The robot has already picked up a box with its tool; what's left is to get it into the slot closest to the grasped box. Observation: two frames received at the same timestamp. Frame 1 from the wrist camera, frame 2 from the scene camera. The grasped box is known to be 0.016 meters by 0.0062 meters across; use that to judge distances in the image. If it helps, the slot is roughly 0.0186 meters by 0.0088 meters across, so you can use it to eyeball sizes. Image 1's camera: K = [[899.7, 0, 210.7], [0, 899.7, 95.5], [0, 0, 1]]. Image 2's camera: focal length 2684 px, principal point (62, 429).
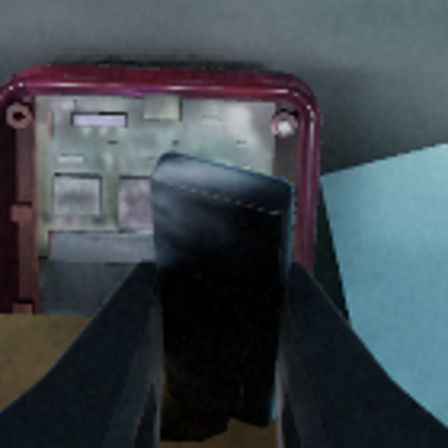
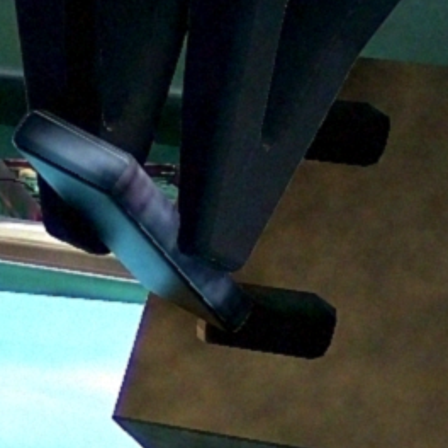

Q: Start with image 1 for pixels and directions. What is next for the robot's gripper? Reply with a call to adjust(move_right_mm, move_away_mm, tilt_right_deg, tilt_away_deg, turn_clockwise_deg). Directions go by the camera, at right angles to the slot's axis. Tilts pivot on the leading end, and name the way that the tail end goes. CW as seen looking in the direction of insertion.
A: adjust(-8.0, 0.8, 1, 0, -18)
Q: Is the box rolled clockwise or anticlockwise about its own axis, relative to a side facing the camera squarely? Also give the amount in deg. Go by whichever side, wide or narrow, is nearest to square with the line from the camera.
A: 19.2 deg clockwise
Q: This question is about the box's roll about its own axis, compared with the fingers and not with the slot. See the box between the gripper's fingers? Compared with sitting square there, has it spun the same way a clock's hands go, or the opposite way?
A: It has spun the same way as a clock's hands, by 18.9°.
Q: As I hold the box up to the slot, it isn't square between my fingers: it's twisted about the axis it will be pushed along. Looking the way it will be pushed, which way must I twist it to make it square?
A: Counterclockwise
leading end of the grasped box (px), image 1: (221, 401)
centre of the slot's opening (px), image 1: (165, 412)
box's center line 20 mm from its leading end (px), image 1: (221, 318)
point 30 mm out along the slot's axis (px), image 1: (159, 286)
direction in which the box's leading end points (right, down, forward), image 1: [0.01, 0.75, 0.66]
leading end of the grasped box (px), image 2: (200, 296)
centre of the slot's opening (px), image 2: (267, 319)
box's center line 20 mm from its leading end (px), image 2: (146, 235)
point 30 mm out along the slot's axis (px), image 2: (187, 225)
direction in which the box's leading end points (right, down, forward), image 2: [0.37, 0.32, 0.87]
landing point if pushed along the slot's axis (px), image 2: (210, 308)
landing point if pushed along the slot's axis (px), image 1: (220, 416)
